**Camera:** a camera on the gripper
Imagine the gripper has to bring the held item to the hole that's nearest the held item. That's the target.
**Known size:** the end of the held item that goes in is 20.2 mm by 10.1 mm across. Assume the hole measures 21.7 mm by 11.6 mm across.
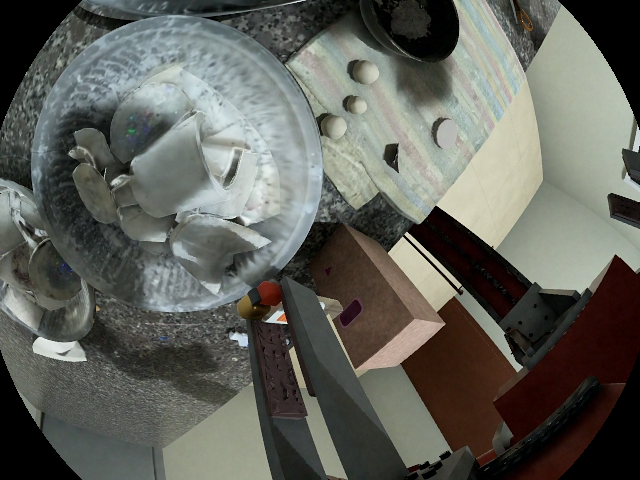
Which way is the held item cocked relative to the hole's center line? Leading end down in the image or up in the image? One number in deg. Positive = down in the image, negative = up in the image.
-2
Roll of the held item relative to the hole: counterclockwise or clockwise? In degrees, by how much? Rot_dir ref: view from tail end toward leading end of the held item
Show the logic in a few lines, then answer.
Across its leading end, its midline runs from [328, 308] to [334, 318]
Matched to the hole, that would run from [328, 308] to [334, 318]
So it's rolled about 0°
Answer: 0°
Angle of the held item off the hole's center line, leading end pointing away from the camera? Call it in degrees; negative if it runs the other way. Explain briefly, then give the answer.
If it were straight, the held item would be seen about 48° from end-on
It's seen about 30° from end-on
Its tail end leans 48 - 30 = 18° towards the camera, so its leading end points away from the camera
Answer: 18
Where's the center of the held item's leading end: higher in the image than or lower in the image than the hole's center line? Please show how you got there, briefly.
Leading end at [331, 313], hole at [350, 313]
Gap along the axis ≈ 18.6 mm
Pushed straight in, it lands at [350, 316]
Its miss has a component of 3.6 px down in the image
Scale that way ≈ 1.35 px/mm
Offset = 3.6 / 1.35 = 2.7 mm
Answer: lower
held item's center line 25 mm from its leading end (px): [310, 310]
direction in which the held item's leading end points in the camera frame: [0.54, 0.32, 0.78]
